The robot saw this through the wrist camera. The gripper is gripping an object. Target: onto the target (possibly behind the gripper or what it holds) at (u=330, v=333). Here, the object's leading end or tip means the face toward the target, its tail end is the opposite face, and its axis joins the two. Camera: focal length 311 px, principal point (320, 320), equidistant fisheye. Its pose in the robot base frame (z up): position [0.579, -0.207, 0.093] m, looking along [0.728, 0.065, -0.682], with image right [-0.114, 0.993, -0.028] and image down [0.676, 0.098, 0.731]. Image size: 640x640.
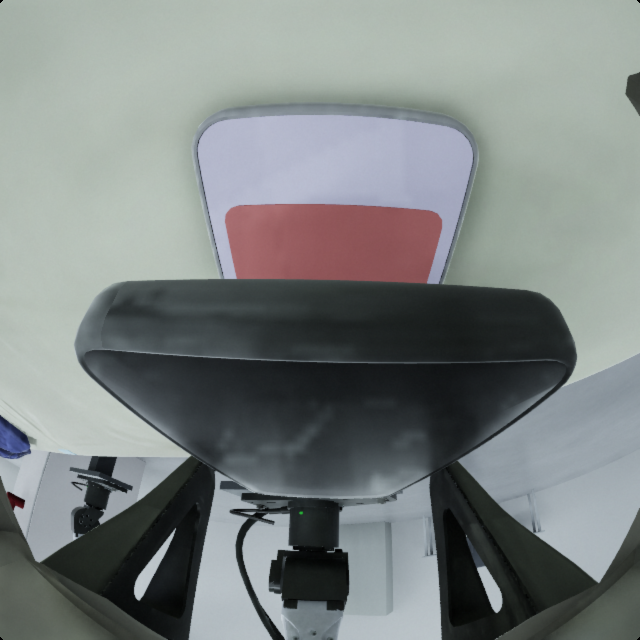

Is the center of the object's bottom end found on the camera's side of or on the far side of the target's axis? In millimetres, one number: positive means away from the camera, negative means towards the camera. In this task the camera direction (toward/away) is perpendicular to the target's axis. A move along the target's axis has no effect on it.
8.2
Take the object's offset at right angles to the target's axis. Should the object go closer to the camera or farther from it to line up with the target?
Closer
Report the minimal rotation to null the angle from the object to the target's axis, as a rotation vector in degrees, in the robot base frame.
[0, -5, 0]
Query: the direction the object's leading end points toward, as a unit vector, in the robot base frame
[-0.09, -0.01, -1.00]
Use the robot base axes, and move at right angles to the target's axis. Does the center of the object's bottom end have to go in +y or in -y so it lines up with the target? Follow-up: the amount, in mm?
+y, 0.7 mm
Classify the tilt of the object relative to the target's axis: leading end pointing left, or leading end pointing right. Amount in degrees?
right, 0.3°
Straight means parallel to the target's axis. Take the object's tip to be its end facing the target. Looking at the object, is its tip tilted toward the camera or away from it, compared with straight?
toward
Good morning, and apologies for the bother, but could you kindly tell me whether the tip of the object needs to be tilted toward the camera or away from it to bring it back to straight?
Away
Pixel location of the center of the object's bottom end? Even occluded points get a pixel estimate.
(323, 447)
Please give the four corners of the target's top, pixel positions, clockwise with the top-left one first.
(182, 117), (489, 126), (389, 421), (261, 418)
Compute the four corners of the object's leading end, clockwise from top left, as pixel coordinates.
(77, 277), (577, 288), (388, 479), (256, 475)
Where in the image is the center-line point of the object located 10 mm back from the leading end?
(322, 476)
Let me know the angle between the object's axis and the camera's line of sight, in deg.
75.7°
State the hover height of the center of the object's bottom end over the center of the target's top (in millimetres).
42.7 mm
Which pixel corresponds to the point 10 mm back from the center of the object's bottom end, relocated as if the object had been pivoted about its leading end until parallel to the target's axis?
(322, 475)
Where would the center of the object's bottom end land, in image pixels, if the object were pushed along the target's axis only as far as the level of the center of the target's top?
(325, 346)
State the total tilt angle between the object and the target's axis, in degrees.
5.2°
